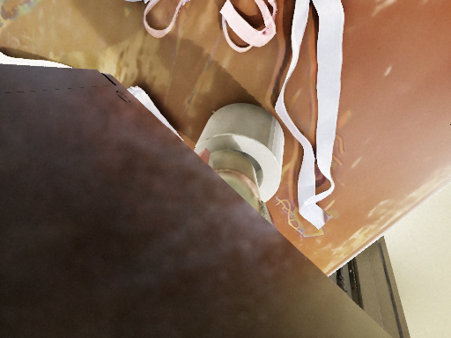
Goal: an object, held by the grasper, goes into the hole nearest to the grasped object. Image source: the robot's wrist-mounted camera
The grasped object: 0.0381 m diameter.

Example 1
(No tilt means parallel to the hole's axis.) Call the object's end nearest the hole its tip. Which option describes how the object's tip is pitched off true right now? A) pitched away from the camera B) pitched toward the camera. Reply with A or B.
A
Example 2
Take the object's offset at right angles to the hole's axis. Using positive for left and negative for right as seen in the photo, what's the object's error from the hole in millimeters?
+4.0 mm
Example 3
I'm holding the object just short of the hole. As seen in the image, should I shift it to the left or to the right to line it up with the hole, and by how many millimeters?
To the right, 4.0 mm
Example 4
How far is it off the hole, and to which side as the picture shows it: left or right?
4.0 mm to the left
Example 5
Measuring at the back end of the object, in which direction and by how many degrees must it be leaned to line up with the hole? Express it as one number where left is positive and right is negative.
+5°
